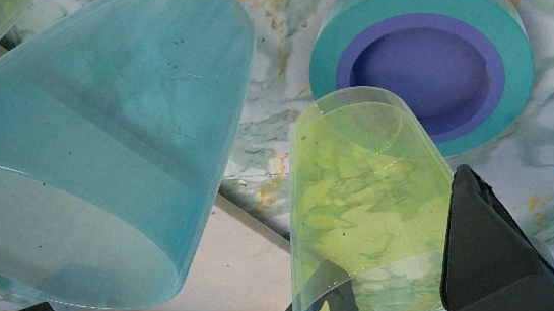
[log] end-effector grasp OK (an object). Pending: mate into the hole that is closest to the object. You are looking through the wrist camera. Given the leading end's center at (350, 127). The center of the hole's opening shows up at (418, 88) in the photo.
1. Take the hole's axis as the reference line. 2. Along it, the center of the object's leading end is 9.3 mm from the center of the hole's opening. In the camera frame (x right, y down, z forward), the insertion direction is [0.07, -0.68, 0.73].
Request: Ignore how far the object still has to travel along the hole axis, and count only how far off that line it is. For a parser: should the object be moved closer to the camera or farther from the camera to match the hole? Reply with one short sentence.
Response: It should be moved closer to the camera.
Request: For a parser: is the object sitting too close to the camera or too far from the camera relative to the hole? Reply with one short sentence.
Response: It is too far from the camera.
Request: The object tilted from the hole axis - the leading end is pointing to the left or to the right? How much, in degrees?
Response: 20° left
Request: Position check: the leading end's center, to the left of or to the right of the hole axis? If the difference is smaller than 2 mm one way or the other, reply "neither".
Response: Left
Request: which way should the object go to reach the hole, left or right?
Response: right
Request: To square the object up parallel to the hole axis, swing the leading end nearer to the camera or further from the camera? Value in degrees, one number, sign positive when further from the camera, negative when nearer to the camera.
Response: 4
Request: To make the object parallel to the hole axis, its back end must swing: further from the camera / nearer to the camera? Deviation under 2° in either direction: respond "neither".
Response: Nearer
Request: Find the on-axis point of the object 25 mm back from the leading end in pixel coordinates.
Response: (364, 171)
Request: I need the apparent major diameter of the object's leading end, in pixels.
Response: 118
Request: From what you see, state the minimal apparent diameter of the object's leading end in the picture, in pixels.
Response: 74
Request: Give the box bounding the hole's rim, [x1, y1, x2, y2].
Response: [349, 27, 490, 136]
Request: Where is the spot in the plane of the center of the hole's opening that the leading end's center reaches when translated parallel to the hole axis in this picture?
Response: (352, 114)
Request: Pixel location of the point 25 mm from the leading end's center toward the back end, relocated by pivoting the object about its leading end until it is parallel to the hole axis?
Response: (343, 169)
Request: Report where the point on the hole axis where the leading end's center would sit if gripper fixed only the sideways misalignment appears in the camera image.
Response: (418, 101)
